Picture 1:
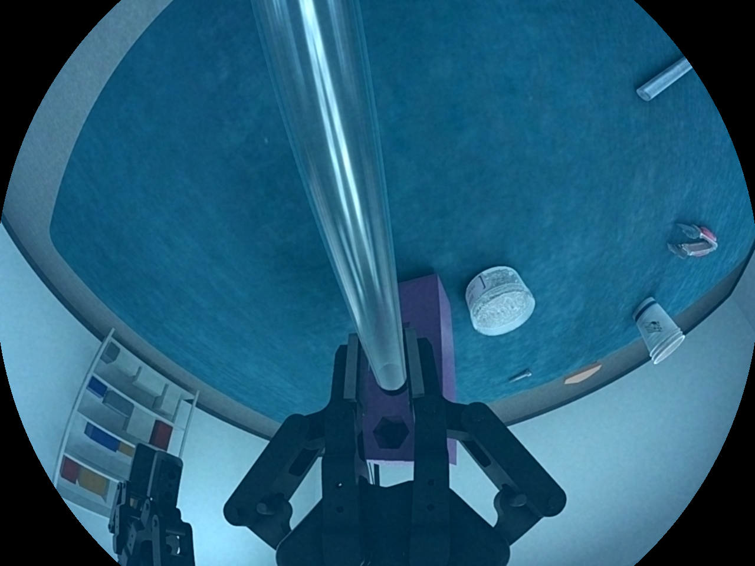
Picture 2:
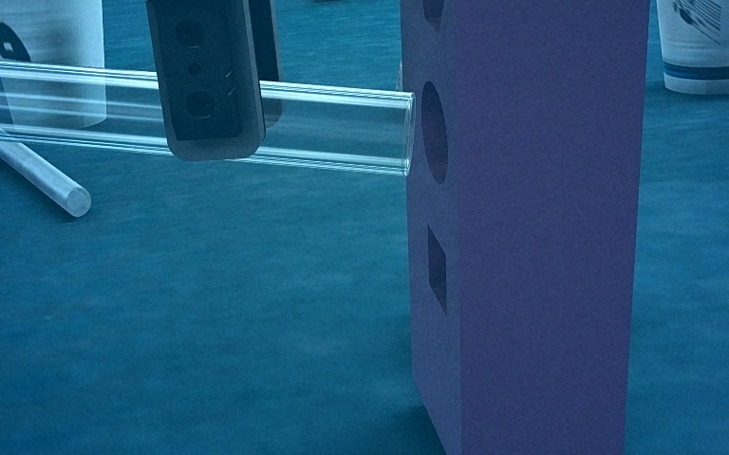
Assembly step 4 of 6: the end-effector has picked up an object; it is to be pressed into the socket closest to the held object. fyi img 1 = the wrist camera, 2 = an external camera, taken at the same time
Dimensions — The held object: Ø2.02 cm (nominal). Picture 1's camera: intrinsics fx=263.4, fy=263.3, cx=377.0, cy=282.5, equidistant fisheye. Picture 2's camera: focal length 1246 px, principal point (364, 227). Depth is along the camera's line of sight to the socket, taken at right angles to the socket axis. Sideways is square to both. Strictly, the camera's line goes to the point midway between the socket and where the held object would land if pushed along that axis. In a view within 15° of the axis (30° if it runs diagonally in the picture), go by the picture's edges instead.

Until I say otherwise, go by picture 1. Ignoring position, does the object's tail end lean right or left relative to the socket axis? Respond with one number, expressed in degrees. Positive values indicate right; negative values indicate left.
10
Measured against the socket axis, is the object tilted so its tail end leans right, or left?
right
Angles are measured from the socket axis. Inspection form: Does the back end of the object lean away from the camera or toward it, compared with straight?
The back end leans 17° toward the camera.
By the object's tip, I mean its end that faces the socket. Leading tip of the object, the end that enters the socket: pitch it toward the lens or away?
Toward the lens
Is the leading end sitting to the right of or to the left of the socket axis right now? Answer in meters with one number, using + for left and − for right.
0.0006
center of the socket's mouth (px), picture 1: (394, 378)
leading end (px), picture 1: (391, 376)
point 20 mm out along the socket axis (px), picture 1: (382, 366)
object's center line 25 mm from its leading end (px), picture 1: (387, 362)
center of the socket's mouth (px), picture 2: (434, 133)
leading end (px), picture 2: (411, 134)
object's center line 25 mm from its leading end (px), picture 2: (307, 126)
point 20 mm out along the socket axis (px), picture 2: (352, 143)
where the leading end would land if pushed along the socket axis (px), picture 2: (434, 131)
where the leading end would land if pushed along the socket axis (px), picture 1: (394, 379)
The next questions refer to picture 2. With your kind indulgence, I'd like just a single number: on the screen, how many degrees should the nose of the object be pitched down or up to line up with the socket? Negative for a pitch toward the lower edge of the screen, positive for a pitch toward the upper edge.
+12°
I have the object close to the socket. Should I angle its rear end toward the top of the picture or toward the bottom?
Bottom
